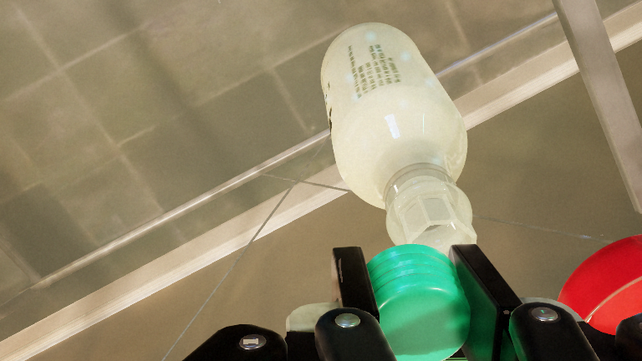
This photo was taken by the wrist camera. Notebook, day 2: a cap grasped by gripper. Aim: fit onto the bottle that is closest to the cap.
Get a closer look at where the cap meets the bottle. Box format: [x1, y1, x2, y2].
[250, 61, 550, 361]
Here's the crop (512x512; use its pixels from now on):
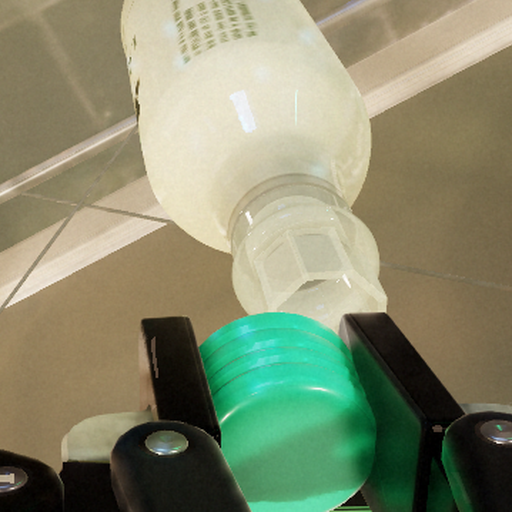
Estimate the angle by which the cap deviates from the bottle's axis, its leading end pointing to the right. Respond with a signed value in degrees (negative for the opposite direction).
1
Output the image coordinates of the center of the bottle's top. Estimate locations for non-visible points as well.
(326, 322)
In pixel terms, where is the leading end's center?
(267, 379)
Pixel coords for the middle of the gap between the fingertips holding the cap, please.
(263, 373)
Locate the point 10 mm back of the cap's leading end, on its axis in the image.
(279, 423)
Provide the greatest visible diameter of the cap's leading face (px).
173 px
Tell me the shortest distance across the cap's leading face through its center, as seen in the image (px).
136 px
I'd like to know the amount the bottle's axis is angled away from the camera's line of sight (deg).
36°
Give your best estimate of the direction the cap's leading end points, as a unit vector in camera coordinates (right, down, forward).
[-0.05, -0.48, 0.88]
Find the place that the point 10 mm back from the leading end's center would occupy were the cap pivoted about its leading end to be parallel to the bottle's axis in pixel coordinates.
(279, 422)
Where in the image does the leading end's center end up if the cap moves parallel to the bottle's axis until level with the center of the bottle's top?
(254, 332)
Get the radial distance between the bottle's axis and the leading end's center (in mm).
11.6 mm
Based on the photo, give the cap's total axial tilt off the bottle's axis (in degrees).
1°
